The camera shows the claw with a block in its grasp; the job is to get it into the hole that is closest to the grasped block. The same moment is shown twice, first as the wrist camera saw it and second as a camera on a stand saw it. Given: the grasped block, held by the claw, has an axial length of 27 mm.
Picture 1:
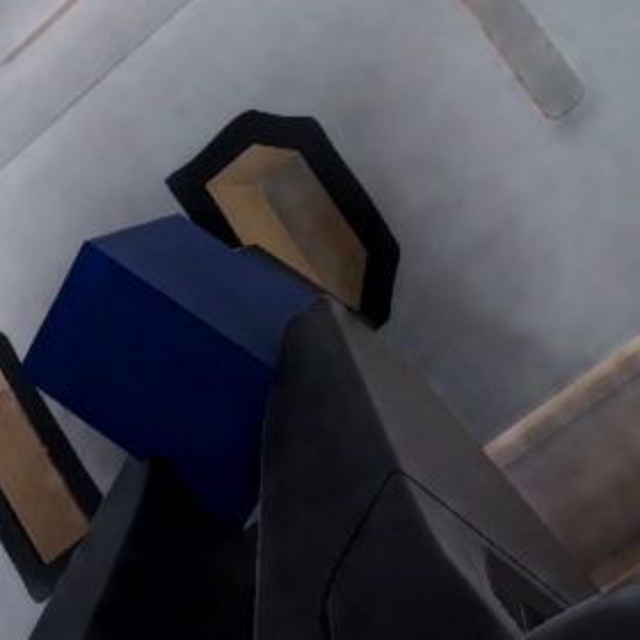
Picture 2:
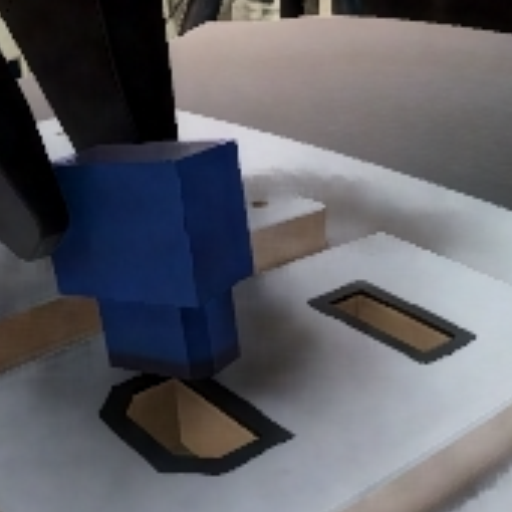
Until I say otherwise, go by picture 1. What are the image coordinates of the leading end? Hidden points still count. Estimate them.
(293, 319)
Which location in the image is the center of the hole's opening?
(292, 234)
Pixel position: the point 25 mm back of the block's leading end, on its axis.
(171, 381)
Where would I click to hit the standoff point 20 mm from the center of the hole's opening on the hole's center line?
(183, 238)
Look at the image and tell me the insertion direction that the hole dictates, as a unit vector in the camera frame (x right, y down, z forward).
[0.39, 0.01, 0.92]
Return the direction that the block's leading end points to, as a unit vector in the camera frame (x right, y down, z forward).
[0.32, -0.10, 0.94]
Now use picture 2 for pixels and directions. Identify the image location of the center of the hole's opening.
(182, 416)
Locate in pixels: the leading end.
(168, 360)
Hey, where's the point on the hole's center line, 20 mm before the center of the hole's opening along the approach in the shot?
(168, 264)
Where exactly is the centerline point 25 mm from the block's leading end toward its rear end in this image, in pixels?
(134, 165)
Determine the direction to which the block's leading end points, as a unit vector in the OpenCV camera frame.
[0.14, 0.86, 0.48]
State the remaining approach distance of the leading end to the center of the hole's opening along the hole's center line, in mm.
4 mm
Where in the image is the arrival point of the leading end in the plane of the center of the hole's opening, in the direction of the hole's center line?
(170, 383)
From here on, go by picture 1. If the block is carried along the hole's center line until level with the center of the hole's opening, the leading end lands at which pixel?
(310, 317)
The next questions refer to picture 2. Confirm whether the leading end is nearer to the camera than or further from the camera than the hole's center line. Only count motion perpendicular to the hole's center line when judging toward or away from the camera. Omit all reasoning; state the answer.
further
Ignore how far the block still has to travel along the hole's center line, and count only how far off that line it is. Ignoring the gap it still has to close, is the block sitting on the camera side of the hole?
No
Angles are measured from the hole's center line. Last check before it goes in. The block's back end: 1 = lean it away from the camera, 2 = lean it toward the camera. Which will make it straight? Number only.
2
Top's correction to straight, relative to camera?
7.0° toward the camera.
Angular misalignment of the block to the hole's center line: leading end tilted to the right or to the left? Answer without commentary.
right
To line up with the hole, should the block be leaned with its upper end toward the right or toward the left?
Its upper end should be leaned toward the right.
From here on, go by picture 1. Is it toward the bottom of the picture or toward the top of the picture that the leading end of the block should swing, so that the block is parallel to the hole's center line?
down
